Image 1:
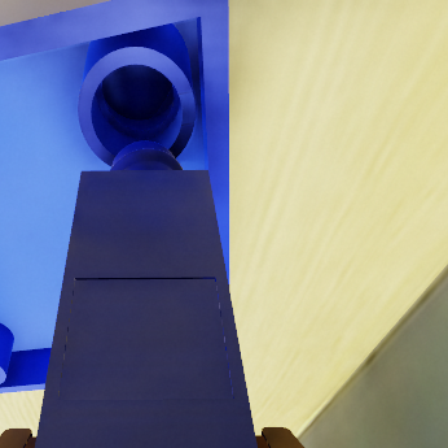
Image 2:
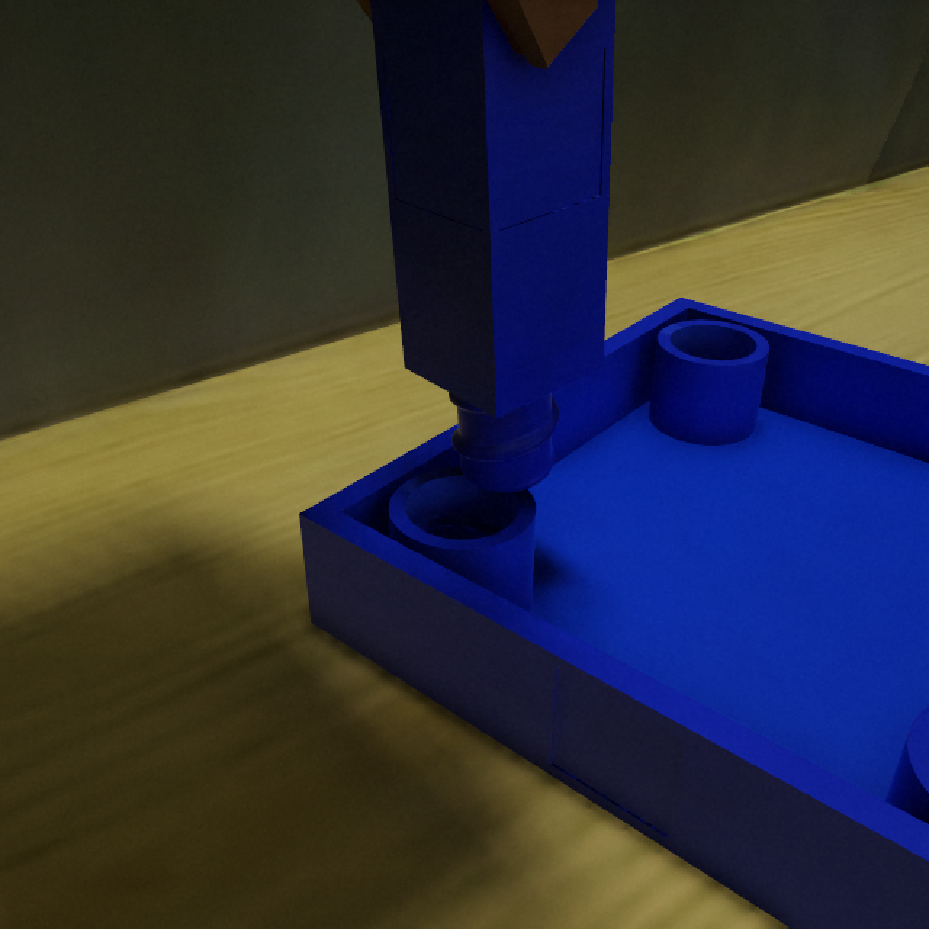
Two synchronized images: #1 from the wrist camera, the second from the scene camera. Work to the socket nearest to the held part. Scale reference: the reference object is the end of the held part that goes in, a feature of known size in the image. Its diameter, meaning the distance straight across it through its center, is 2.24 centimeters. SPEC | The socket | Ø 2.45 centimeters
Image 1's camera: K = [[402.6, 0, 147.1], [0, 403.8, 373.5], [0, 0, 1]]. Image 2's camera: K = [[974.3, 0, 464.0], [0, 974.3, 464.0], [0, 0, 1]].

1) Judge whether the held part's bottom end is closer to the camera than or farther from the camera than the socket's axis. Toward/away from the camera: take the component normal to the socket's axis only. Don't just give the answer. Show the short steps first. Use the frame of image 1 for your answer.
Image 1: leading end at [144, 175], socket at [136, 118]
Image 2: leading end at [506, 467], socket at [462, 505]
Let g be the gap along the axis, d the offset away from image 1's camera, and s the offset to the right in image 1
s ≈ 2.5 mm
In image 1 it looks 14.1 mm out along the axis: 0.43 g + 0.9 d - 0.02 s = 14.1
In image 2 it looks 8.4 mm out along the axis: 0.83 g + 0.34 d + 0.44 s = 8.4
Solving: g = 2.9 mm, d = 14.3 mm
So: Farther

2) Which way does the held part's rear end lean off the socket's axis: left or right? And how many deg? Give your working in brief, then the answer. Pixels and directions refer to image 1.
Leading end at [144, 175]
50 mm back along its center line: [144, 294]
If it were straight, that would be at [143, 302]
The difference has a component of 1.4 px right
At about 4.39 px/mm, that's 1.4 / 4.39 = 0.3 mm
Its rear end leans asin(0.3 / 50) = 0° that way
So: 0 deg

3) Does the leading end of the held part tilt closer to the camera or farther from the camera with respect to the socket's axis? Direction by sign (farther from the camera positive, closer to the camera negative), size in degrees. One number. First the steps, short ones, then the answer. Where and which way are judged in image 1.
Leading end at [144, 175]
50 mm back along its center line: [144, 294]
If it were straight, that would be at [143, 302]
The difference has a component of 8.5 px closer to the camera
At about 3.03 px/mm, that's 8.5 / 3.03 = 2.8 mm
Its rear end leans asin(2.8 / 50) = 3° that way, so its leading end points farther from the camera
So: 3
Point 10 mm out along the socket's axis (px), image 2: [462, 466]
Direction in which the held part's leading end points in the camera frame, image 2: [0.05, 0.84, 0.55]
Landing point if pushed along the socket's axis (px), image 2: [506, 478]
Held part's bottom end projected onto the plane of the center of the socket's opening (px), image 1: [144, 169]

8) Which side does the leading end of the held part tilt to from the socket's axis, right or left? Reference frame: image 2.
Right

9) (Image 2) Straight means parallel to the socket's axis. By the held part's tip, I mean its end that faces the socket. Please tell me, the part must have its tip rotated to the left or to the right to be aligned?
To the left.
